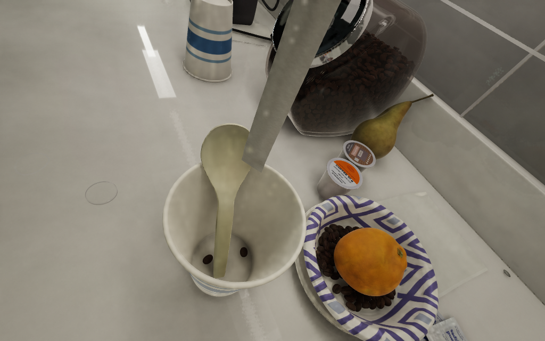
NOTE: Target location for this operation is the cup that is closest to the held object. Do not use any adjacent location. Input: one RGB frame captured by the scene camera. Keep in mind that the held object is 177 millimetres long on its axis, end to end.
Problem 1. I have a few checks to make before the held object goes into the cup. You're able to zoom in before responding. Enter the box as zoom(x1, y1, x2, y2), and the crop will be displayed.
zoom(90, 10, 420, 340)
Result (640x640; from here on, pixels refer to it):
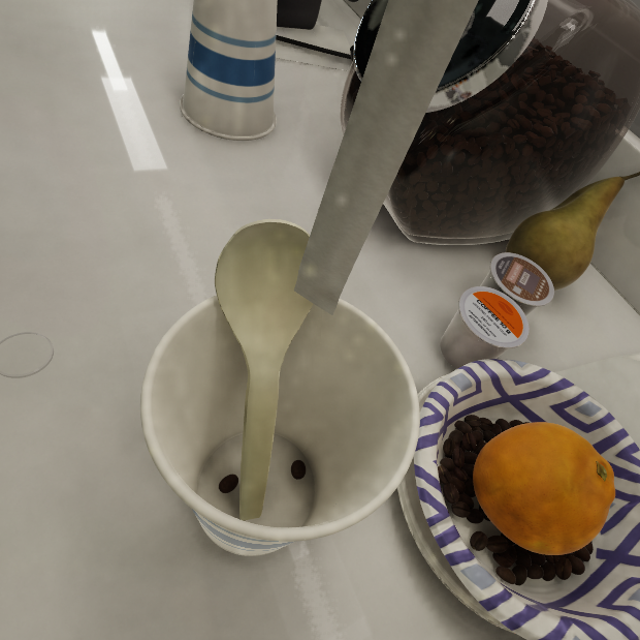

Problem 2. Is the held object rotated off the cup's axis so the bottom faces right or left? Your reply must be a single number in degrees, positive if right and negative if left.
-3

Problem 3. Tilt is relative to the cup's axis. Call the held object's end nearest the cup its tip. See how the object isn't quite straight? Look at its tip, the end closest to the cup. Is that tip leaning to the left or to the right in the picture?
Left

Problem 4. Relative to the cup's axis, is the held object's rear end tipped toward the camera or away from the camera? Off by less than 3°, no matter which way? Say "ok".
ok

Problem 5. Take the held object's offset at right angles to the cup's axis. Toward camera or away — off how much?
8 mm away from the camera.

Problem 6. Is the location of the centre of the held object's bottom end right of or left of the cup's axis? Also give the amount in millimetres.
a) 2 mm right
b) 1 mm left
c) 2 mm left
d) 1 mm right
c

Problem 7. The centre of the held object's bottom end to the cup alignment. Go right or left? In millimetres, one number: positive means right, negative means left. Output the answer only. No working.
2
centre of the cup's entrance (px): (292, 388)
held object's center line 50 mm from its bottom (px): (377, 145)
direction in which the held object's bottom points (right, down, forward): [-0.32, 0.59, 0.74]
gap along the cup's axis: 35 mm
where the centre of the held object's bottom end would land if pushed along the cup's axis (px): (291, 366)
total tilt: 3°
